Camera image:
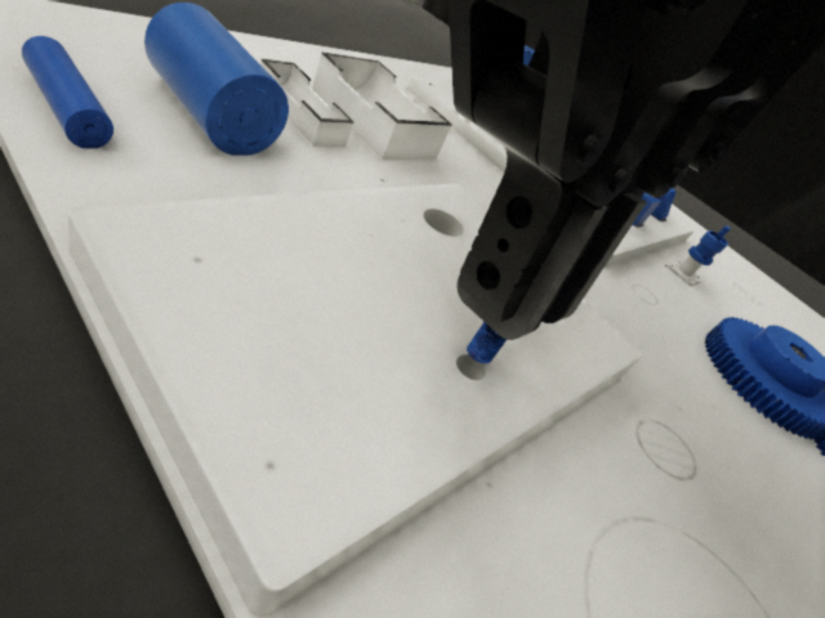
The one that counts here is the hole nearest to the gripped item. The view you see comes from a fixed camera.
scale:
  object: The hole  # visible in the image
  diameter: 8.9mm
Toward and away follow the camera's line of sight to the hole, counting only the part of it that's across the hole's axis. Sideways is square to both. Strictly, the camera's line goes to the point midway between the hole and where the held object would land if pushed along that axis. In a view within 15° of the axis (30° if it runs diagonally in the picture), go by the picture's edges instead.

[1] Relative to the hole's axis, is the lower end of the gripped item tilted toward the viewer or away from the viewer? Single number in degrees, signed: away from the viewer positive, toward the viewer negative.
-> +0.5
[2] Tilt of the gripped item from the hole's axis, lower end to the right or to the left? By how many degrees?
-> 0.4 degrees right
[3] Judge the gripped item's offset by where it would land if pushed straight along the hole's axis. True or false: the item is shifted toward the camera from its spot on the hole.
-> False
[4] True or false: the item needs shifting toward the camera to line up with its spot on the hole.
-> True
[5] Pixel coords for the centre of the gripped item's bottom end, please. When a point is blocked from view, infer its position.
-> (479, 353)
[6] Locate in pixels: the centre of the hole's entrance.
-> (471, 367)
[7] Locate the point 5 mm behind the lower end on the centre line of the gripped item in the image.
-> (487, 342)
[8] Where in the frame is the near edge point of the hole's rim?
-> (465, 375)
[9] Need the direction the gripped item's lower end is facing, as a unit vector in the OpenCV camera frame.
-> [-0.37, 0.70, 0.61]
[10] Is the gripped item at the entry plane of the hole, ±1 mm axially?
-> No
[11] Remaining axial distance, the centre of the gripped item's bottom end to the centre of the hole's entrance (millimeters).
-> 2.6 mm
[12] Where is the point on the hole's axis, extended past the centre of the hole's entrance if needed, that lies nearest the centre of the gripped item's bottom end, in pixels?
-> (475, 361)
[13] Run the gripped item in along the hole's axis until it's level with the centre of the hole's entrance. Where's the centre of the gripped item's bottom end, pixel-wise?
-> (475, 359)
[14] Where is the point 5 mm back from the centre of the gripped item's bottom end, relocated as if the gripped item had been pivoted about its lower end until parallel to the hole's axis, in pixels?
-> (487, 342)
